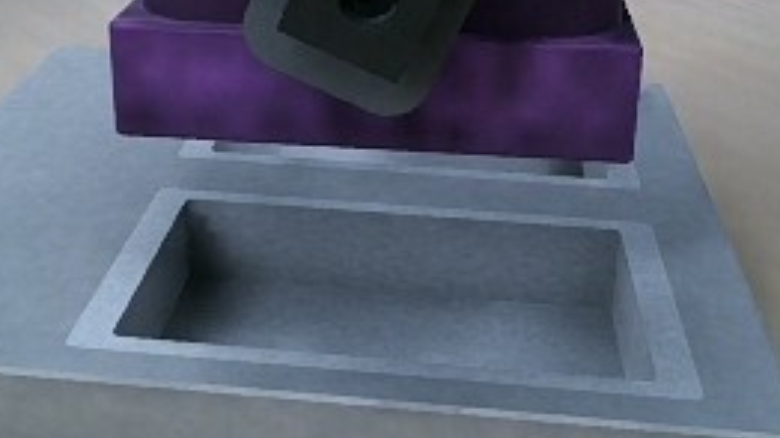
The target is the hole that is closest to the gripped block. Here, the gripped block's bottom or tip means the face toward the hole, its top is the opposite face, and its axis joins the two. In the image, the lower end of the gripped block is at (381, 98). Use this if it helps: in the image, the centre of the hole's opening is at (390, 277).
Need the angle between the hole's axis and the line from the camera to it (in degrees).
57°
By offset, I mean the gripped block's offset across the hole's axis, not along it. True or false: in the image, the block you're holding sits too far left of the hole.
True
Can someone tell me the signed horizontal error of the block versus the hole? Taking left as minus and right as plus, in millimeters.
-2.2 mm
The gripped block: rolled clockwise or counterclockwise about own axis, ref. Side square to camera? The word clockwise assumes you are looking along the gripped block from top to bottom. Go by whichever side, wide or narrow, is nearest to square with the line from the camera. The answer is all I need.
clockwise
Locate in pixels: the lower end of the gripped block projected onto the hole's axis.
(397, 123)
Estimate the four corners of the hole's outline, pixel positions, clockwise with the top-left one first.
(185, 197), (620, 229), (658, 382), (110, 335)
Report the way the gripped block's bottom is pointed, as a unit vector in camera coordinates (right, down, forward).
[-0.01, 0.95, 0.30]
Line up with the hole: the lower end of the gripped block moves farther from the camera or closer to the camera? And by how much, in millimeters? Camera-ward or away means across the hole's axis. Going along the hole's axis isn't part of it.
closer, 7.7 mm
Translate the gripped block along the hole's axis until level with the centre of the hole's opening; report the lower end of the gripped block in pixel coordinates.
(375, 245)
